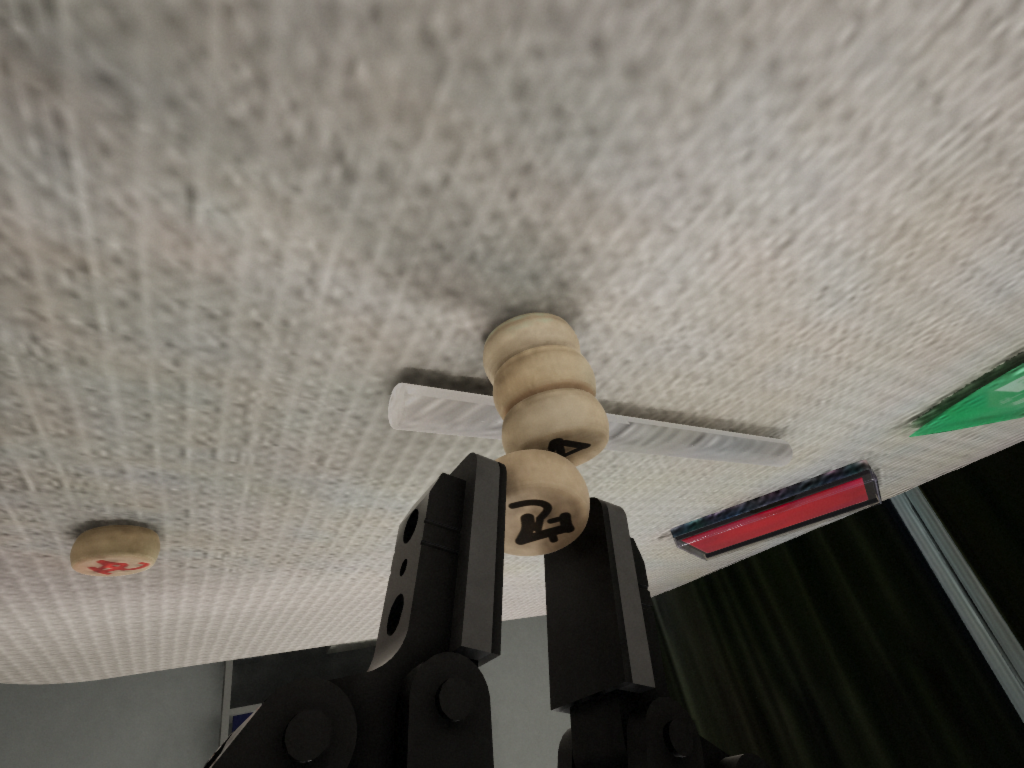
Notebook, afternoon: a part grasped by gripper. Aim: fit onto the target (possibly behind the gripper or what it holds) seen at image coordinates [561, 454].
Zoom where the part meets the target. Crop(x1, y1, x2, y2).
crop(410, 290, 760, 640)
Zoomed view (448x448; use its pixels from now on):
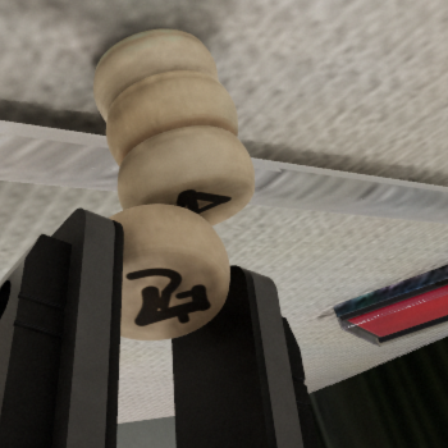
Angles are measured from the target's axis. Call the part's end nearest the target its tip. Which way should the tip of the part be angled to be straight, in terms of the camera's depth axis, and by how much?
Toward the camera, 22°
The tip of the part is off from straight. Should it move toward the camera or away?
toward
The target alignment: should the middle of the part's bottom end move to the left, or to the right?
Right
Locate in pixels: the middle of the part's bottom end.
(151, 249)
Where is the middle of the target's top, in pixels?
(193, 210)
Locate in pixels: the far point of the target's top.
(197, 233)
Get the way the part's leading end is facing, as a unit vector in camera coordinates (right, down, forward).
[-0.07, -0.59, 0.80]
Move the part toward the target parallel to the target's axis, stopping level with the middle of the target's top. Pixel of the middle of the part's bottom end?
(144, 220)
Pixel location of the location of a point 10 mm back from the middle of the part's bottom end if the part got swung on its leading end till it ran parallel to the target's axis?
(164, 304)
